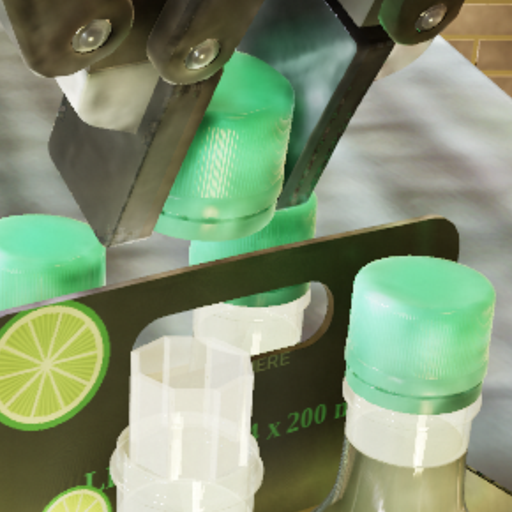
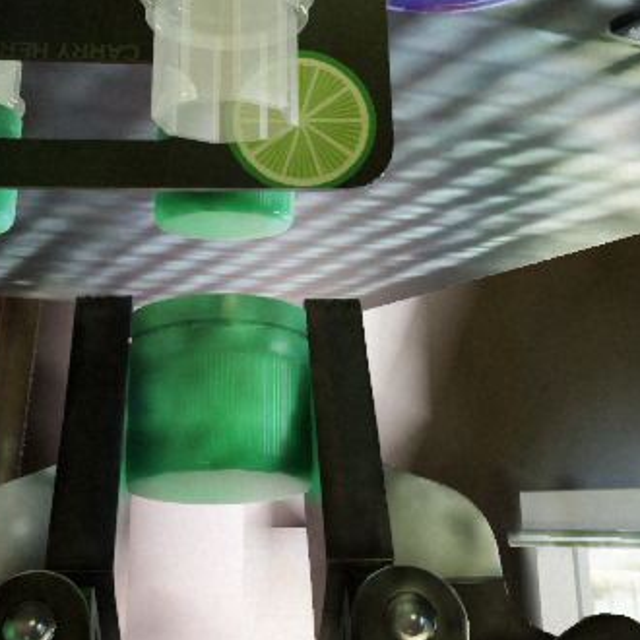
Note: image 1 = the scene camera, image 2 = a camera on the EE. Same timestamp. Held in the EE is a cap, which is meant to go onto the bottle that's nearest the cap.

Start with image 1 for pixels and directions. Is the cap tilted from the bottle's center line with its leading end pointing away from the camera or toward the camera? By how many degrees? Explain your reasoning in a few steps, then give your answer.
If it were straight, the cap would be seen about 68° from end-on
It's seen about 61° from end-on
Its rear end leans 68 - 61 = 7° toward the camera, so its leading end points away from the camera
Answer: 7° away

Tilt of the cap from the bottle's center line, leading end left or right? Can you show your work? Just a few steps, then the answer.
Leading end at (194, 199)
10 mm back along its center line: (202, 142)
If it were straight, that would be at (196, 138)
The difference has a component of 5.5 px right
At about 6.56 px/mm, that's 5.5 / 6.56 = 0.8 mm
Its rear end leans asin(0.8 / 10) = 5° that way, so its leading end points left
Answer: left

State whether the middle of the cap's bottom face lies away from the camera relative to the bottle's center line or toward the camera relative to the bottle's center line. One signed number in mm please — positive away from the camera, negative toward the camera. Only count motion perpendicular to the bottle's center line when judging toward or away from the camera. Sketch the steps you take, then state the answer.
Image 1: leading end at (194, 199), bottle at (191, 363)
Image 2: leading end at (219, 324), bottle at (225, 121)
Let g be the gap along the axis, d the offset away from image 1's camera, and s the offset to the right in image 1
s ≈ -0.8 mm
In image 1 it looks 25.6 mm out along the axis: 0.88 g + 0.47 d = 25.6
In image 2 it looks -0.5 mm across the axis (right is positive): -0.58 d - 0.81 s = -0.5
Solving: g = 28.0 mm, d = 2.0 mm
Answer: 2.0
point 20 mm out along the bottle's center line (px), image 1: (196, 251)
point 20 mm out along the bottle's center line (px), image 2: (224, 262)
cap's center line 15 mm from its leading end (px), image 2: (219, 440)
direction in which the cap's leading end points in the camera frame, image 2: [-0.01, -0.84, 0.54]
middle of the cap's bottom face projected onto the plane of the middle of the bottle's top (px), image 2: (221, 126)
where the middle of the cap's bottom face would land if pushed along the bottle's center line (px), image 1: (187, 357)
